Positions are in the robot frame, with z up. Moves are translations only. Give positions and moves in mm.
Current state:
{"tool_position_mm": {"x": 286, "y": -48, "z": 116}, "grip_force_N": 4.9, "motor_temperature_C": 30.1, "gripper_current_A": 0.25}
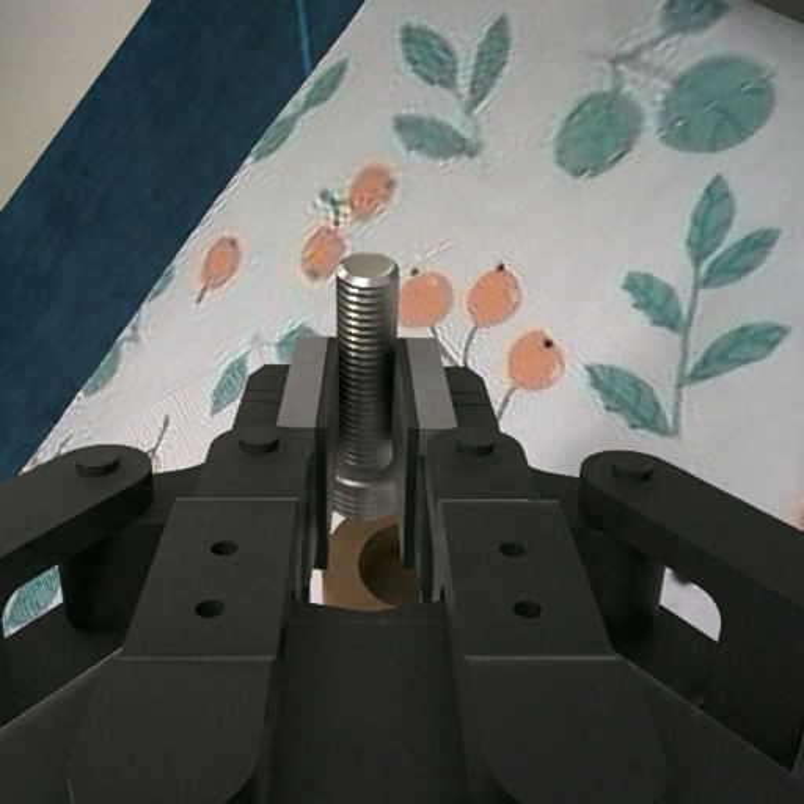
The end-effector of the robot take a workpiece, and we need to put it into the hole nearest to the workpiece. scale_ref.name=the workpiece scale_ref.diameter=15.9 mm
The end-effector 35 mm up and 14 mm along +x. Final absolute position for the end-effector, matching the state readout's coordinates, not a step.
{"x": 300, "y": -48, "z": 151}
